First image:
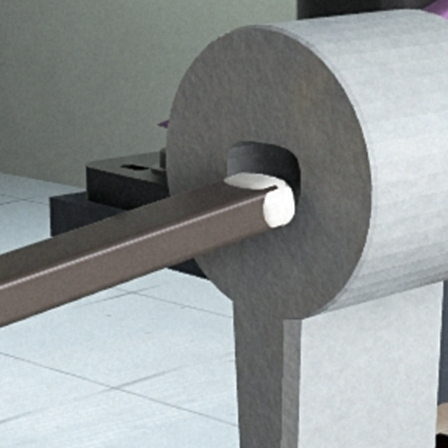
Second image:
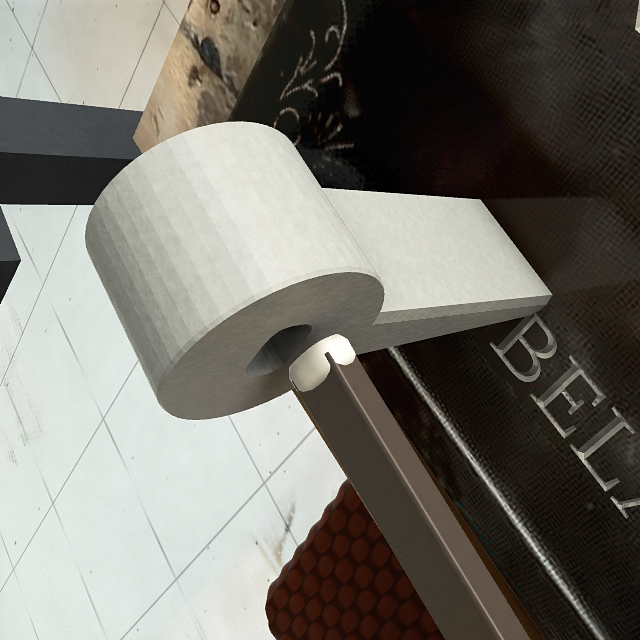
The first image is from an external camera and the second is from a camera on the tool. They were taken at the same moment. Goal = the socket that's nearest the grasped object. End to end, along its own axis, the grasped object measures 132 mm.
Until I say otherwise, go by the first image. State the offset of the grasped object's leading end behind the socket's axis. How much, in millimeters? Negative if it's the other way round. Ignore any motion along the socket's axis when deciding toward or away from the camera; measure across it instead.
-4

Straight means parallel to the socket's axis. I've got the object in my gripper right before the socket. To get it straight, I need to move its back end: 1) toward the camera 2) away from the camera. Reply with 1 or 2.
1

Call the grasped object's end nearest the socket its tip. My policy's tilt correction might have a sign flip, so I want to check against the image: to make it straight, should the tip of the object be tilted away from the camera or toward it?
The tip should be tilted away from the camera.

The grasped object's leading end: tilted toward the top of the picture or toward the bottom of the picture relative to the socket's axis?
up

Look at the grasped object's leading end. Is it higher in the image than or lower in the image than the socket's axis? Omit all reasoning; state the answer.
lower

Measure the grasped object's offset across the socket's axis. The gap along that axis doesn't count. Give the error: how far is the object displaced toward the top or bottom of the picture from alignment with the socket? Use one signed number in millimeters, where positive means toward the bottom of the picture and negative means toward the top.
+2 mm
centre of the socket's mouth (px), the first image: (263, 175)
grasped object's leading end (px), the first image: (272, 195)
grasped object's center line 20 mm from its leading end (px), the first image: (116, 249)
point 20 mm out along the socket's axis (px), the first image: (122, 202)
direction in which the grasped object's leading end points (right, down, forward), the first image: [0.77, -0.31, 0.55]
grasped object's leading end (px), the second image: (311, 349)
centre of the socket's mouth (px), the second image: (277, 351)
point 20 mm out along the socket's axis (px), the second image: (353, 487)
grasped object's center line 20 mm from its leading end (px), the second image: (397, 490)
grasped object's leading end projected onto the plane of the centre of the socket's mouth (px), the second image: (300, 330)
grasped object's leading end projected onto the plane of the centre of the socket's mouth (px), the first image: (292, 191)
